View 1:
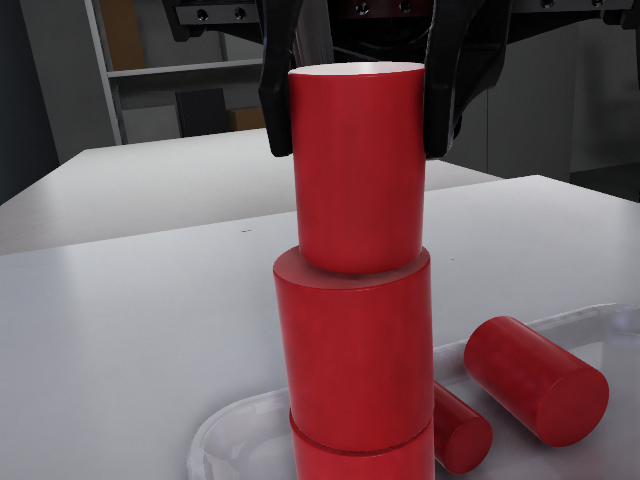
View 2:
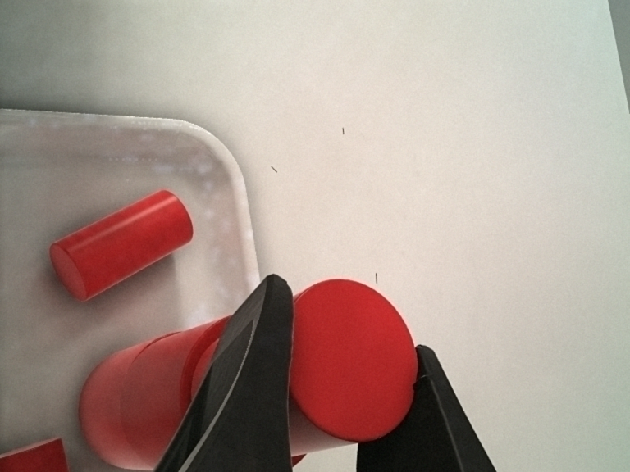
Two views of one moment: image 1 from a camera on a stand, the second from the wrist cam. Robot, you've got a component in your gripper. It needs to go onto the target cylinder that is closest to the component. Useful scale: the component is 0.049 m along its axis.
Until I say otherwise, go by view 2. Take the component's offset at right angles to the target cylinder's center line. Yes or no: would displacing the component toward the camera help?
No
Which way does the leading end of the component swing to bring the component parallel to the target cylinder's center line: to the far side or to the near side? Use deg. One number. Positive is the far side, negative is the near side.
-1
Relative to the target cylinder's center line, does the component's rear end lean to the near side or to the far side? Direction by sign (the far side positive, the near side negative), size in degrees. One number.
-1
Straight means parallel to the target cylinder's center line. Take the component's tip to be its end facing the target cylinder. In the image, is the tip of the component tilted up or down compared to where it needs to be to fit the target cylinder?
down
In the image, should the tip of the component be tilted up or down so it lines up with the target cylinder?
up
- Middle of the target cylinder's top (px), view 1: [350, 257]
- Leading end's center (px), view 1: [359, 247]
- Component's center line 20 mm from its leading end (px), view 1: [359, 179]
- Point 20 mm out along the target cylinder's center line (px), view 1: [345, 189]
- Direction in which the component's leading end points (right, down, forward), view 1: [0.04, 0.92, 0.40]
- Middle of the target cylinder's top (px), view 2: [258, 393]
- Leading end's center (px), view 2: [252, 394]
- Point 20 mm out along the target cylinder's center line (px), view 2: [296, 387]
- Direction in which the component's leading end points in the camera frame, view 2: [-0.50, 0.34, 0.79]
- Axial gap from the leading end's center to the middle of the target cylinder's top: 3 mm
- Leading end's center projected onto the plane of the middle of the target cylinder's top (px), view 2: [248, 395]
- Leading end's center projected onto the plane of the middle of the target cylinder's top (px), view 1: [360, 255]
